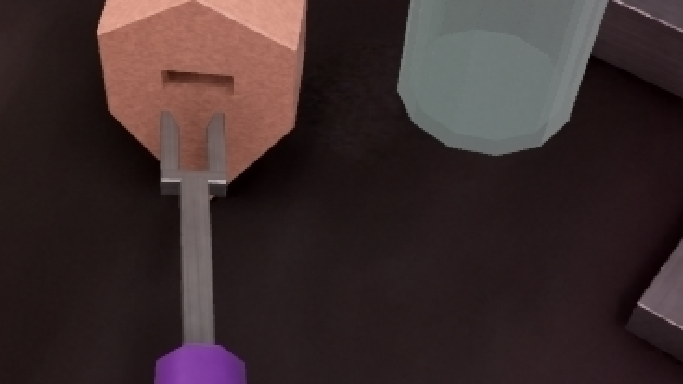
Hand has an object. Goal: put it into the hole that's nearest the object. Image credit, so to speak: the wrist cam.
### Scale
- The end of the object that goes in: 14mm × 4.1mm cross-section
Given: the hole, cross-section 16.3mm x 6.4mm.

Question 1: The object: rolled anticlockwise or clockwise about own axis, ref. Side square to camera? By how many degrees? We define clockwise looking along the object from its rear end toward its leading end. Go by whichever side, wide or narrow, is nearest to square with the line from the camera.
clockwise, 5°
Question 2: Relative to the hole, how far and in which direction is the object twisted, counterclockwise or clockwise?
It's twisted 6° clockwise.
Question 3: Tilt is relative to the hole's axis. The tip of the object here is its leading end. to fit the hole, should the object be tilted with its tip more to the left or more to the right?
right
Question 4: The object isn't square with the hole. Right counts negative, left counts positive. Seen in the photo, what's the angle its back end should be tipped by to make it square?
9°
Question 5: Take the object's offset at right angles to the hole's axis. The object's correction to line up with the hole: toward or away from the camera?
Toward
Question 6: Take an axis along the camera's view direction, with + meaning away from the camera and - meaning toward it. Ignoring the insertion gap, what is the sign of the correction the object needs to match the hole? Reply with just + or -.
-
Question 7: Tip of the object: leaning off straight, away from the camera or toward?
Away
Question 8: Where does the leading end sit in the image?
[191, 118]
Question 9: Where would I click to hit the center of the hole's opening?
[197, 83]
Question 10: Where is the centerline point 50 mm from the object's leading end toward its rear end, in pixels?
[196, 290]
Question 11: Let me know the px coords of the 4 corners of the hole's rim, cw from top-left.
[161, 70], [233, 76], [234, 96], [163, 90]
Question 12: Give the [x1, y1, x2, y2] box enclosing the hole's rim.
[161, 70, 234, 96]
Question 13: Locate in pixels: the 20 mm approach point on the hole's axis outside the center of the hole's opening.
[183, 150]
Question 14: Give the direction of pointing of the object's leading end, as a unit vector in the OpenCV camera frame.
[-0.03, -0.73, 0.68]
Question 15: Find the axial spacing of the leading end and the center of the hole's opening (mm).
7.4 mm
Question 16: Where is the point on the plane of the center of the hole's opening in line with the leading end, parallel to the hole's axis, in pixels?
[196, 93]
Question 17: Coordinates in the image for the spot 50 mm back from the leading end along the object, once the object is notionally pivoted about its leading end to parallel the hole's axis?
[152, 304]
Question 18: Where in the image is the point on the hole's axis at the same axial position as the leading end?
[192, 107]
